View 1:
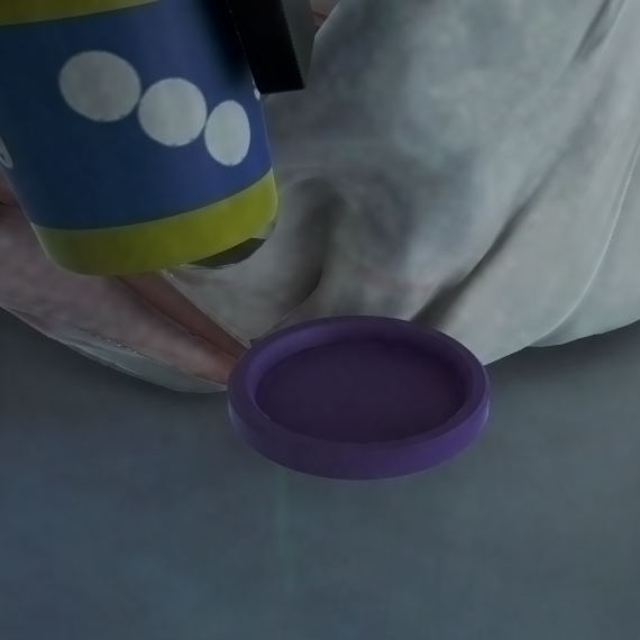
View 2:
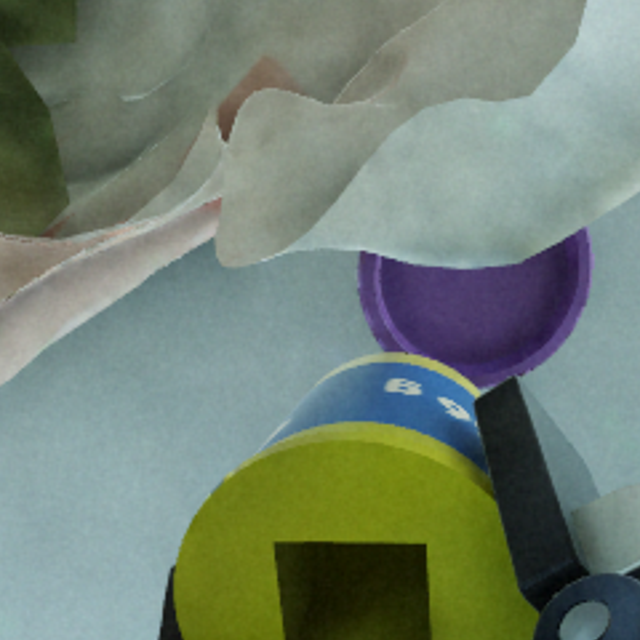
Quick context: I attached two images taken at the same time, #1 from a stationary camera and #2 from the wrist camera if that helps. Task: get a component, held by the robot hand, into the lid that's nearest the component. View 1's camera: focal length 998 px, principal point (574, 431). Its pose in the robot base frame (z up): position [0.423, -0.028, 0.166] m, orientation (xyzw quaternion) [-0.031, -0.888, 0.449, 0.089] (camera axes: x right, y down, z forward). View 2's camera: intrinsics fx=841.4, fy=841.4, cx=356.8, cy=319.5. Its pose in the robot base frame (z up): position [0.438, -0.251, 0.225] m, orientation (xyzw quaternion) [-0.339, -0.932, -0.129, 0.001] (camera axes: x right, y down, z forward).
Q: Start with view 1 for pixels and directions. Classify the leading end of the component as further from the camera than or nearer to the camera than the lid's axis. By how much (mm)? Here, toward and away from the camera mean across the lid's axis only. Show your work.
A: View 1: leading end at (167, 230), lid at (362, 376)
View 2: leading end at (395, 449), lid at (477, 274)
Let g be the gap along the axis, d the offset away from view 1's camera, and s the offset to the right in view 1
s ≈ -33.1 mm
In view 1 it looks 24.3 mm out along the axis: 0.83 g + 0.55 d + 0.05 s = 24.3
In view 2 it looks 9.0 mm out along the axis: 0.29 g - 0.95 d + 0.07 s = 9.0
Solving: g = 32.6 mm, d = -2.0 mm
=> 2.0 mm nearer
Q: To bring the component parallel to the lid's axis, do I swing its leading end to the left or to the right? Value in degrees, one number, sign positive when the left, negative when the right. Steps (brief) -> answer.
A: Leading end at (167, 230)
30 mm back along its center line: (105, 47)
If it were straight, that would be at (146, 50)
The difference has a component of 43.4 px to the left
At about 7.07 px/mm, that's 43.4 / 7.07 = 6.1 mm
Its tail end leans asin(6.1 / 30) = 12° that way, so its leading end points to the right
=> +12
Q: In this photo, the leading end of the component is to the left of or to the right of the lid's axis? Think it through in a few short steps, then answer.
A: Leading end at (167, 230), lid at (362, 376)
Gap along the axis ≈ 32.5 mm
Pushed straight in, it lands at (185, 387)
Its miss has a component of 176.9 px to the left
Scale that way ≈ 5.35 px/mm
Offset = 176.9 / 5.35 = 33.1 mm
=> left
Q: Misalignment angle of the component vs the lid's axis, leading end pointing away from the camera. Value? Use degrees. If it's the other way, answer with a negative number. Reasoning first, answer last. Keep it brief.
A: If it were straight, the component would be seen about 65° from end-on
It's seen about 72° from end-on
Its tail end leans 72 - 65 = 7° further from the camera, so its leading end points nearer to the camera
=> -7
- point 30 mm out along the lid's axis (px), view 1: (363, 239)
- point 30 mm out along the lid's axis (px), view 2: (516, 306)
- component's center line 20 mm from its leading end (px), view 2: (385, 508)
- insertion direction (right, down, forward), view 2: [-0.09, -0.24, 0.97]
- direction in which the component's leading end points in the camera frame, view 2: [0.13, -0.32, 0.94]
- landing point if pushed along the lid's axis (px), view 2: (375, 391)
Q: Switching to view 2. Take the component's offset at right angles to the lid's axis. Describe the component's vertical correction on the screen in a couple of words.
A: Move it up
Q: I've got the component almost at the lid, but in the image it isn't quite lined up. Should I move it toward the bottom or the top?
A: top
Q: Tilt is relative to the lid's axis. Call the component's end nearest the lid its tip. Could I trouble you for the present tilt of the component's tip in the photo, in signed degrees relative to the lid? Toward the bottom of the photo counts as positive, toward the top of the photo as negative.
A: -5°
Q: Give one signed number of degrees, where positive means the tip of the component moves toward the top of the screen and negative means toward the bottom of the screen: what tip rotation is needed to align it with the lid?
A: -5
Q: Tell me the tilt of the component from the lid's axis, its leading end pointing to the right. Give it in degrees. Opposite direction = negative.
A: +12
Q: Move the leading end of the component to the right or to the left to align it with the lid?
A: right
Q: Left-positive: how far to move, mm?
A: -21.5 mm
